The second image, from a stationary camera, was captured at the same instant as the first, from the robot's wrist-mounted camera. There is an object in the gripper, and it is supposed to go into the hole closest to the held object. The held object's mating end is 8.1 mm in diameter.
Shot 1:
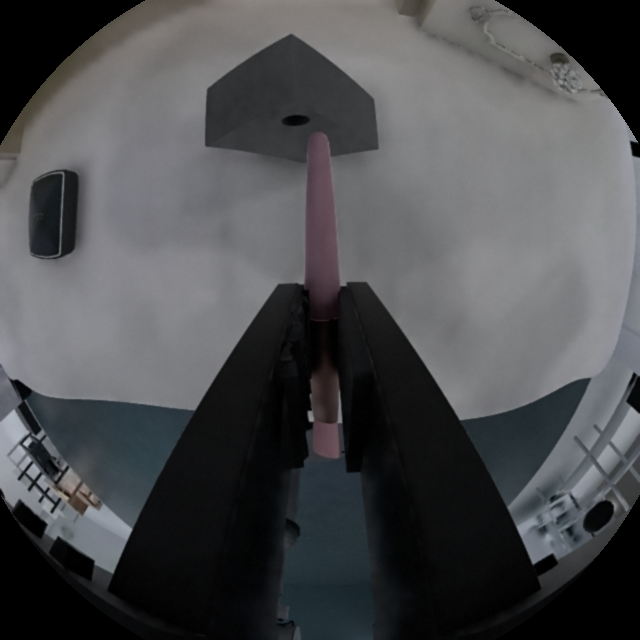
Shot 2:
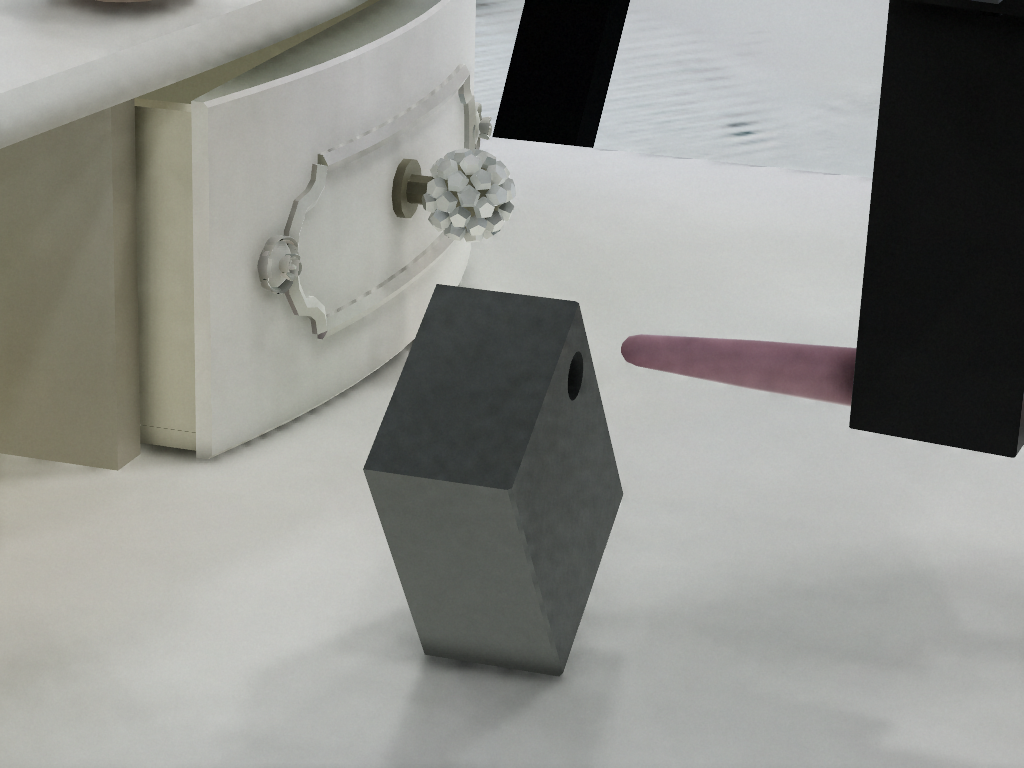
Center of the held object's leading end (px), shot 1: (318, 133)
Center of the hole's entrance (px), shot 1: (295, 120)
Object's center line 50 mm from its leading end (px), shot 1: (322, 301)
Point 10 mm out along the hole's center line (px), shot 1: (296, 149)
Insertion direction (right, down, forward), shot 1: [-0.05, -0.93, -0.36]
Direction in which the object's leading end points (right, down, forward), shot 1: [-0.03, -0.93, -0.35]
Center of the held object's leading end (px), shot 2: (622, 348)
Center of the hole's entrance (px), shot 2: (575, 375)
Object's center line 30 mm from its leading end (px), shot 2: (786, 368)
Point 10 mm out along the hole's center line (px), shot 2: (629, 383)
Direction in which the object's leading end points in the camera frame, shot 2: [-0.94, -0.12, 0.33]
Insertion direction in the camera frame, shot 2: [-0.94, -0.13, 0.31]
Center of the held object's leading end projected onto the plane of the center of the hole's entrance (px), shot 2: (587, 343)
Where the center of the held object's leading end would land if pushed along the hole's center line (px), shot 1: (317, 113)
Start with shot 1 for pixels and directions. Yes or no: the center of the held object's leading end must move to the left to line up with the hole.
Yes
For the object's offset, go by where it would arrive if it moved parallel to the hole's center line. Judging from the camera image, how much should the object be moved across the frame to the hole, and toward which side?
6.3 mm toward the left
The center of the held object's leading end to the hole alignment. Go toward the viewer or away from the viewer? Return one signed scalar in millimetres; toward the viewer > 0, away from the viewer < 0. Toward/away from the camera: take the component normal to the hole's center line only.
-4.3
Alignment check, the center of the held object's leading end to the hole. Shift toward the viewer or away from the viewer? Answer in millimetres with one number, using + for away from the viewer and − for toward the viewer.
4.3
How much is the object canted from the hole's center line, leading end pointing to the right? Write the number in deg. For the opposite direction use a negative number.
1
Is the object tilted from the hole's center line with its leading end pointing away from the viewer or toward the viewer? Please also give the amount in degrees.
Away, 1°
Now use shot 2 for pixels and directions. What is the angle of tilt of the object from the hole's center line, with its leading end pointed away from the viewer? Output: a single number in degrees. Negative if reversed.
1
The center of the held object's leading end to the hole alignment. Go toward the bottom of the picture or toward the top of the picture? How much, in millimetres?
Down, 6.0 mm
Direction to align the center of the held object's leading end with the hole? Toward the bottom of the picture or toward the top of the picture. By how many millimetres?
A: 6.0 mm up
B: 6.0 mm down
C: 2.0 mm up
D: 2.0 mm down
B
